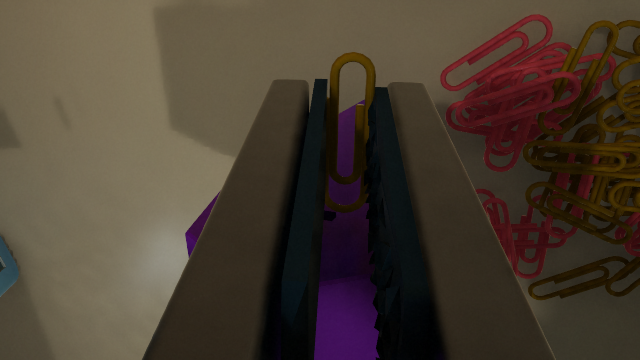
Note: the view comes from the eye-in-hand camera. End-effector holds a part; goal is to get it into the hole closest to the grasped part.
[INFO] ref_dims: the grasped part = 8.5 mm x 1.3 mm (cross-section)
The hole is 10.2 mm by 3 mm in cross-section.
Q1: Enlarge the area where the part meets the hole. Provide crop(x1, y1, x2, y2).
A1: crop(250, 40, 470, 260)
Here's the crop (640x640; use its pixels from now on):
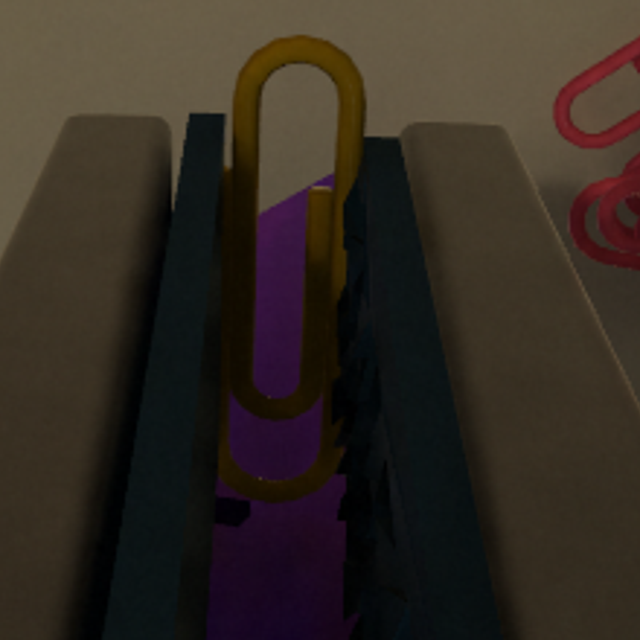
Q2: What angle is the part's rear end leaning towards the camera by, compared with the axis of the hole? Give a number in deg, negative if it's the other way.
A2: +1
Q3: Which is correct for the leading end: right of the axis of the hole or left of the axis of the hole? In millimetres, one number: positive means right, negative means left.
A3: +6.2
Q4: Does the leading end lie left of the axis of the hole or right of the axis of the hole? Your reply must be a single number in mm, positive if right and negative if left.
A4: +6.2
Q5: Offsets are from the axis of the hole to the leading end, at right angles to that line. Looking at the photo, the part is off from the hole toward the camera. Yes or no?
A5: Yes
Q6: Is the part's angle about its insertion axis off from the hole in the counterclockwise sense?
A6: Yes.
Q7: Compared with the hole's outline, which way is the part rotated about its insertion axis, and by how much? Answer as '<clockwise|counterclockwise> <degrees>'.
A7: counterclockwise 11
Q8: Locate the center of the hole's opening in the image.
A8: (172, 502)
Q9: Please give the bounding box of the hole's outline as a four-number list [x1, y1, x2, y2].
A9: [95, 480, 251, 525]
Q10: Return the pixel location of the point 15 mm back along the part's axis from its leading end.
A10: (279, 283)
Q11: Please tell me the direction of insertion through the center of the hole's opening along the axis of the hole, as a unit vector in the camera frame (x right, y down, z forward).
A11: [0.00, 0.86, 0.50]
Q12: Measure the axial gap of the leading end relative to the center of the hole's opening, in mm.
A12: 1.9
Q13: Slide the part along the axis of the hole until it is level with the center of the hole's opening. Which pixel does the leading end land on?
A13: (271, 528)
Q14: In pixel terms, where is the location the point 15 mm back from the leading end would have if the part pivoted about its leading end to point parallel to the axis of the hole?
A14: (276, 281)
